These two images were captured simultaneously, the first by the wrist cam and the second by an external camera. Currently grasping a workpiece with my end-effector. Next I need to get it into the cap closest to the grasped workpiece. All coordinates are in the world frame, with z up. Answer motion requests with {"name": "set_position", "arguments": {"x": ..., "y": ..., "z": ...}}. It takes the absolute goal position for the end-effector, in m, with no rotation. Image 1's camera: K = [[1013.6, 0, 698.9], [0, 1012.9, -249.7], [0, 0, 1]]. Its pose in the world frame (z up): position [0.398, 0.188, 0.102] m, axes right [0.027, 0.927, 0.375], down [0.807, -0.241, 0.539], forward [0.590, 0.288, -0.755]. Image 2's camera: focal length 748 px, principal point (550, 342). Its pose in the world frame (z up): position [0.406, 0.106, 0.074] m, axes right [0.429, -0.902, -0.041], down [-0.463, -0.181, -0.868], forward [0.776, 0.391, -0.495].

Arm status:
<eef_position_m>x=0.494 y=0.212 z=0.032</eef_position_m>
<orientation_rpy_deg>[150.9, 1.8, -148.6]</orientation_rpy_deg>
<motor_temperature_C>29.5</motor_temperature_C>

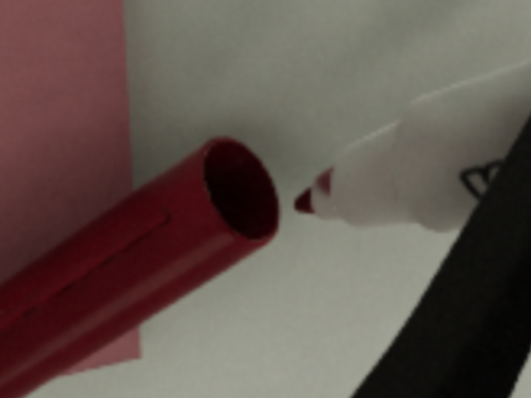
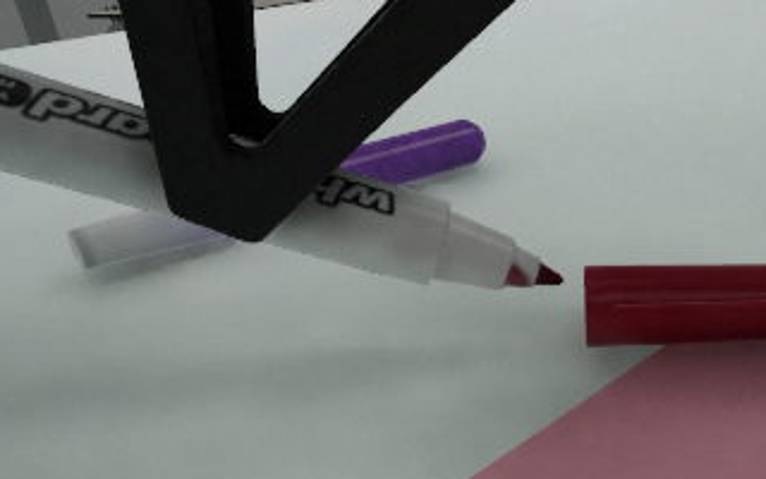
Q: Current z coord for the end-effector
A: 0.032 m
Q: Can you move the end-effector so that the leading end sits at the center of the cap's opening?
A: {"name": "set_position", "arguments": {"x": 0.491, "y": 0.206, "z": 0.029}}
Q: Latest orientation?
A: [150.9, 1.8, -148.6]
